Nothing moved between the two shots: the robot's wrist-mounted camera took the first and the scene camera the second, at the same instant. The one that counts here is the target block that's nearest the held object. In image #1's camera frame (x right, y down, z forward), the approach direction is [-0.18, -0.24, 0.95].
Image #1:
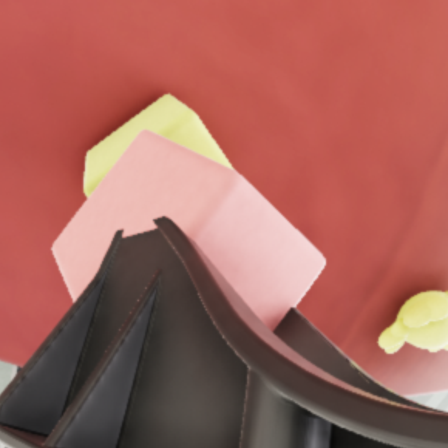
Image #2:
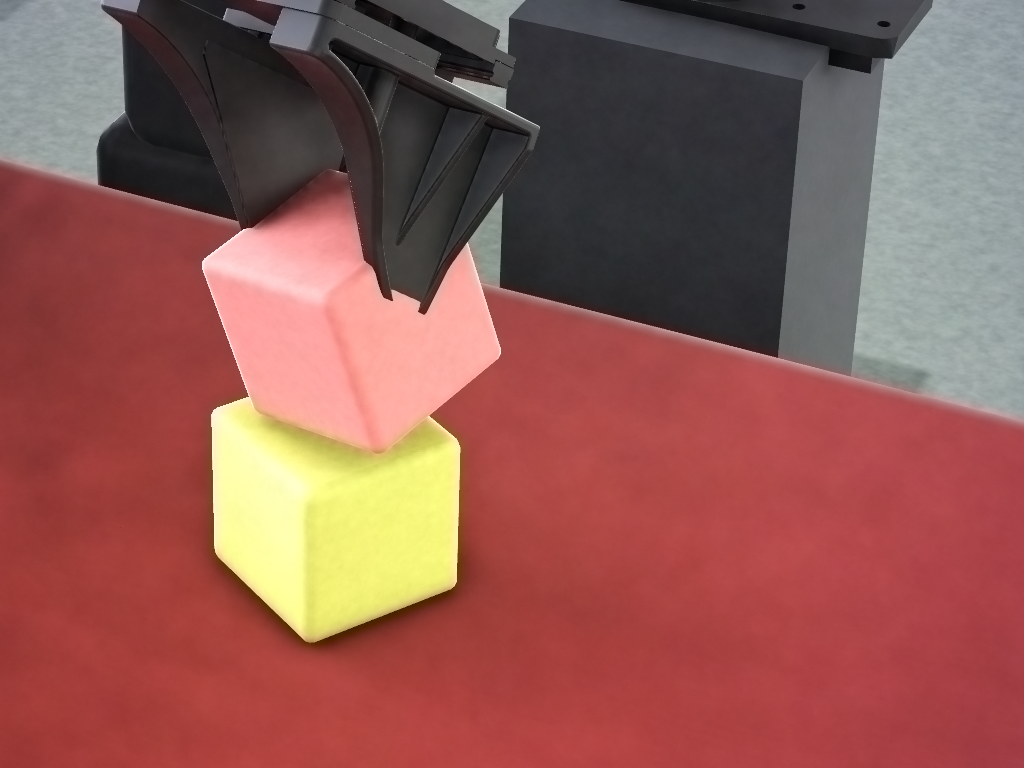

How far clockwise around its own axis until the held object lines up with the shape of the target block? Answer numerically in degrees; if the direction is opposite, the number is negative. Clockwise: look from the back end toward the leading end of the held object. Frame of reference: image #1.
12
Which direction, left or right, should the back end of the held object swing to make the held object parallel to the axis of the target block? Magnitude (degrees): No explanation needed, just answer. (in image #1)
Left, 16 deg
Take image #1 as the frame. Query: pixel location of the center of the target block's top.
(176, 202)
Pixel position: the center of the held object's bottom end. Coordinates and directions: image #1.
(149, 225)
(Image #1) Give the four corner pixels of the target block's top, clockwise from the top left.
(83, 191), (193, 110), (260, 210), (162, 279)
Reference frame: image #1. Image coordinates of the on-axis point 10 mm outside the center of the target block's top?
(181, 211)
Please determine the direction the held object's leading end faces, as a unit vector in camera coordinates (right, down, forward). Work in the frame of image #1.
[-0.45, -0.21, 0.87]
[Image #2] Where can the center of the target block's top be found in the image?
(334, 423)
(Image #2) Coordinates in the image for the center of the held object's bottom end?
(378, 385)
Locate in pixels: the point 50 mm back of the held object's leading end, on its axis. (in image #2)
(335, 258)
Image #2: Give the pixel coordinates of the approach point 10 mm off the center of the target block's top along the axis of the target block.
(334, 398)
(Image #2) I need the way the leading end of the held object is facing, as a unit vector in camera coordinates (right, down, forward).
[0.25, 0.81, 0.54]
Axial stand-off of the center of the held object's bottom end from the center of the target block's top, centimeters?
1.23 cm
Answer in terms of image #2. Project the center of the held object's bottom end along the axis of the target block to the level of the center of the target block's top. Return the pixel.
(378, 417)
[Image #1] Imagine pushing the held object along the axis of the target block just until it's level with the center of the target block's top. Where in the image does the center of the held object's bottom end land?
(145, 213)
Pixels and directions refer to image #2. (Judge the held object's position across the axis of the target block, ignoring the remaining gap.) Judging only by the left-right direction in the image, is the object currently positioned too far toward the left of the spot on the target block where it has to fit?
No
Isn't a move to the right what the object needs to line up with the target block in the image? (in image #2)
No
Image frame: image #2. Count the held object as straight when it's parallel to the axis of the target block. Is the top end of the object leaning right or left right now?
Left
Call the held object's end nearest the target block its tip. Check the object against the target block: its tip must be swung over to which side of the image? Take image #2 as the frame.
Left
